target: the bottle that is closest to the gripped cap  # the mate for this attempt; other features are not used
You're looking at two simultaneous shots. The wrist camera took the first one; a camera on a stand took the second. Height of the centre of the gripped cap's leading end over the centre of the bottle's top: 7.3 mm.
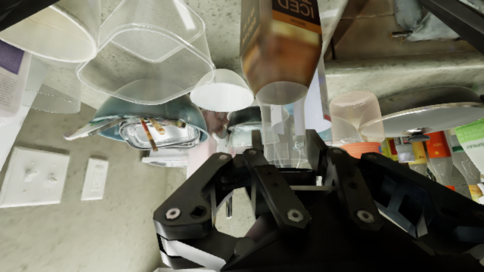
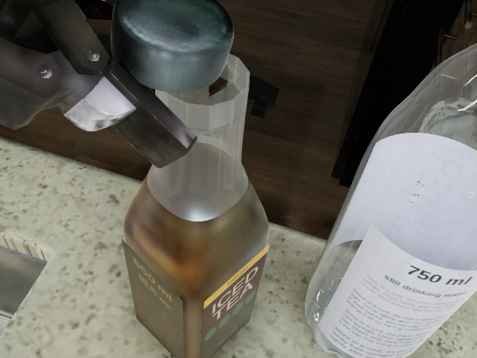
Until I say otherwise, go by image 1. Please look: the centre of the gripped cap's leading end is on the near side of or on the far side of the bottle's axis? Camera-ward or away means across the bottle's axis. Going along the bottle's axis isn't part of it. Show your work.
Image 1: leading end at [287, 169], bottle at [285, 161]
Image 2: leading end at [169, 51], bottle at [202, 75]
Let g be the gap along the axis, d the offset away from image 1's camera, and s the offset to the right in image 1
s ≈ 0.5 mm
In image 1 it looks 5.6 mm out along the axis: 0.99 g + 0.13 d = 5.6
In image 2 it looks -12.5 mm across the axis (right is positive): 0.98 d + 0.22 s = -12.5
Solving: g = 7.3 mm, d = -12.9 mm
=> near side
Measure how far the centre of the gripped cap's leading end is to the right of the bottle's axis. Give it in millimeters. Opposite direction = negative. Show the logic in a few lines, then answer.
Leading end at [287, 169], bottle at [285, 161]
Gap along the axis ≈ 7.3 mm
Pushed straight on, it lands at [286, 159]
Its miss has a component of 0.6 px right
Scale that way ≈ 1.29 px/mm
Offset = 0.6 / 1.29 = 0.5 mm
=> 0.5
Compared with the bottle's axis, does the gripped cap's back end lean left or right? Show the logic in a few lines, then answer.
Leading end at [287, 169]
10 mm back along its center line: [287, 182]
If it were straight, that would be at [287, 183]
The difference has a component of 0.5 px left
At about 1.38 px/mm, that's 0.5 / 1.38 = 0.4 mm
Its back end leans asin(0.4 / 10) = 2° that way, so its leading end points right
=> left
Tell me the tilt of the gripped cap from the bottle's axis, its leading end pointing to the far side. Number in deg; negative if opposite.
-10
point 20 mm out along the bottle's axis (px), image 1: [287, 186]
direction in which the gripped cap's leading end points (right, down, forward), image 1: [-0.01, -1.00, 0.08]
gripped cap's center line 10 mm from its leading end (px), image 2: [173, 29]
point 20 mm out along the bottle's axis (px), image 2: [204, 28]
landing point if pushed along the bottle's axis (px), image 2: [169, 67]
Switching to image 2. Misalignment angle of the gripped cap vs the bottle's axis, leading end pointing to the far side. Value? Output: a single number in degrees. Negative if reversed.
5
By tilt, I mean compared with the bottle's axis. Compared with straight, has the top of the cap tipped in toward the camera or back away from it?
It has tipped 5 degrees in toward the camera.
